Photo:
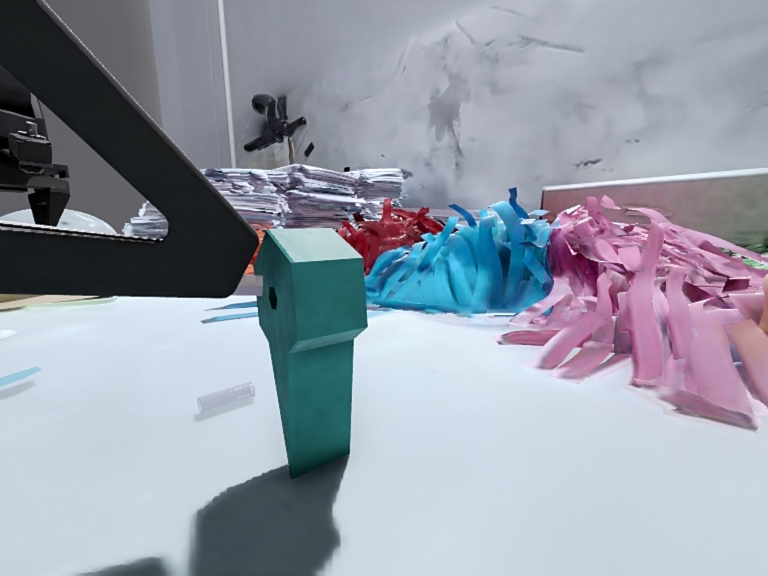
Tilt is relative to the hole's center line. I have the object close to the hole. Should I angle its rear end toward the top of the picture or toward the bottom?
Bottom
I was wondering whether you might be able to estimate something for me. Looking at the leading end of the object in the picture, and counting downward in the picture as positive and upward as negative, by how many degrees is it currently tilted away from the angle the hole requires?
+8°
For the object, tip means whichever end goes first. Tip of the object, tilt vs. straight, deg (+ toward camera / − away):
12°
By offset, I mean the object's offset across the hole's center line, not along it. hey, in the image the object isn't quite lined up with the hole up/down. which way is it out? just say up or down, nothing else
up
